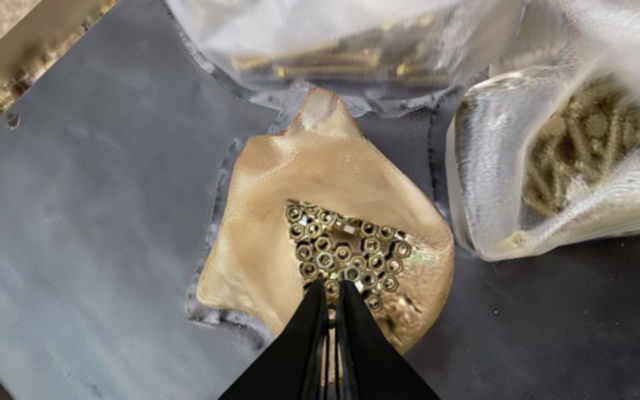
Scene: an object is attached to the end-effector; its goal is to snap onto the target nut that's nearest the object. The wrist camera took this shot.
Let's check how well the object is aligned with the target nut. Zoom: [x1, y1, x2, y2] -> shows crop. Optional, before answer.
[290, 250, 390, 350]
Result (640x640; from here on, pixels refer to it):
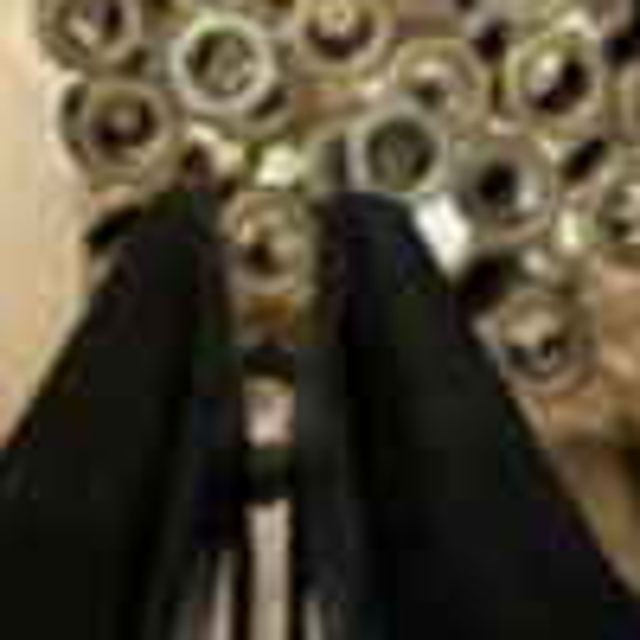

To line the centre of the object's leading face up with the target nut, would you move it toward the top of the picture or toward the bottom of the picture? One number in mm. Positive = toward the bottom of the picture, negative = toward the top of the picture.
-2.3

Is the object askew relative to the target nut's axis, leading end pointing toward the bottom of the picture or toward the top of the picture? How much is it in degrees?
Unclear from this view: somewhere between 14° up and 15° down. A closer look or another angle would help.

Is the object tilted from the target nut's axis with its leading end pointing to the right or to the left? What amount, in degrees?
Hard to tell from this view: somewhere between 23° left and 7° right. I'd look again from closer, or from another side.

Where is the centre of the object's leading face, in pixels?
(262, 401)

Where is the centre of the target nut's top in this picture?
(268, 246)

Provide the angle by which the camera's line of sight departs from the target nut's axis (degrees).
10

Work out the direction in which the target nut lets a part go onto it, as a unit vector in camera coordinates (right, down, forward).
[0.05, 0.13, 0.99]

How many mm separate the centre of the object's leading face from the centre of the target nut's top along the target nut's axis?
Can't tell exactly from nearly end-on: roughly 26 to 41 mm. A look from the side would help.

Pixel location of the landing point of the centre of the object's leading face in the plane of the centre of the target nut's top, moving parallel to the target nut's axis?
(267, 278)
